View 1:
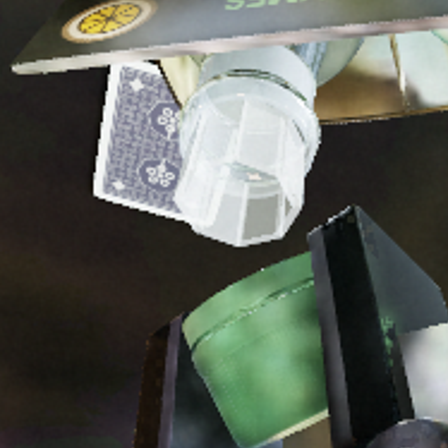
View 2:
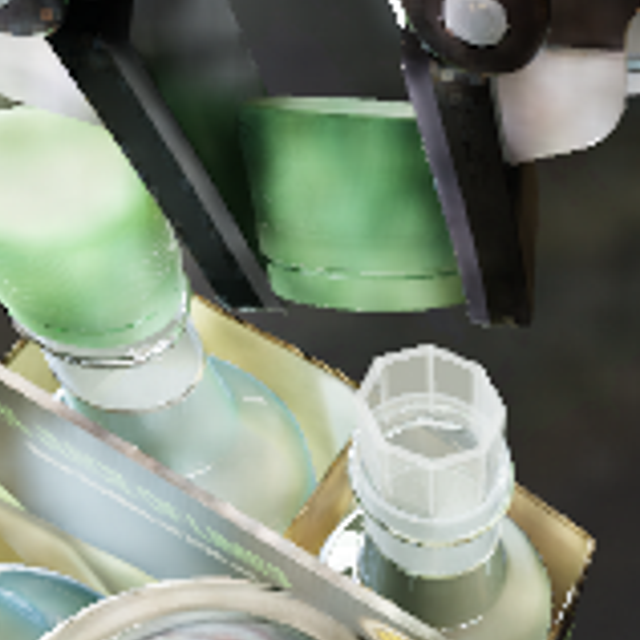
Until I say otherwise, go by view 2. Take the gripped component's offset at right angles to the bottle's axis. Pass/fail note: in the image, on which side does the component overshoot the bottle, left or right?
Left

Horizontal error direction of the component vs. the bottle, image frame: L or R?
L

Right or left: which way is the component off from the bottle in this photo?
It's off to the left.

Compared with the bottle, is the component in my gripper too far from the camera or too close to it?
It's too far from the camera.

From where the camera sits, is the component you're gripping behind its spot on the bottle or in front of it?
Behind

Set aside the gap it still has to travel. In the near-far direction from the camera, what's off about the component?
It's too far from the camera.

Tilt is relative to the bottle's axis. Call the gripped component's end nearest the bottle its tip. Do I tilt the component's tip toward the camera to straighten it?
No.

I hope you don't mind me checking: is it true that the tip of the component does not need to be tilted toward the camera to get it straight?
Yes

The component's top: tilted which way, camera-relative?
Away from the camera.

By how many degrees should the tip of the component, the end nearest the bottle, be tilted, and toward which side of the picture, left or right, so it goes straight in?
4° to the left

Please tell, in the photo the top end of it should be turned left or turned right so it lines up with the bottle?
right

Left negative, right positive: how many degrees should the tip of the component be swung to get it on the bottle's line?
-4°
